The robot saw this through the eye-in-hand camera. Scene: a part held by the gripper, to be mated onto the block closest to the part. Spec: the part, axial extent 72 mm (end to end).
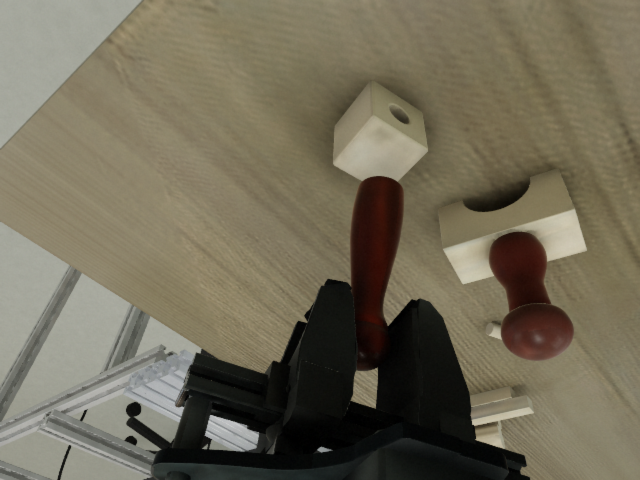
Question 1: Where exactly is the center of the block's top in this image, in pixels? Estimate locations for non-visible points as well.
(379, 158)
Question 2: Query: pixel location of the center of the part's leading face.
(380, 190)
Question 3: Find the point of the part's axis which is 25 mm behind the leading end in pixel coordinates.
(374, 243)
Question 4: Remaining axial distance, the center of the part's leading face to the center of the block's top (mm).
20.4 mm
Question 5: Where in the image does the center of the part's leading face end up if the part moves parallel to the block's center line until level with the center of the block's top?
(380, 158)
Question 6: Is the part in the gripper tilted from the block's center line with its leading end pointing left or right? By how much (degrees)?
6 degrees right
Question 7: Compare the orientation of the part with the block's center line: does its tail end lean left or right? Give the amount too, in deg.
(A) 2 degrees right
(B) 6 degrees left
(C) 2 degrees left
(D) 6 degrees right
B
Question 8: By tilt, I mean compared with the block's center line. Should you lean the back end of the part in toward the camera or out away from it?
toward
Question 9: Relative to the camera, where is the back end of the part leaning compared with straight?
Away from the camera
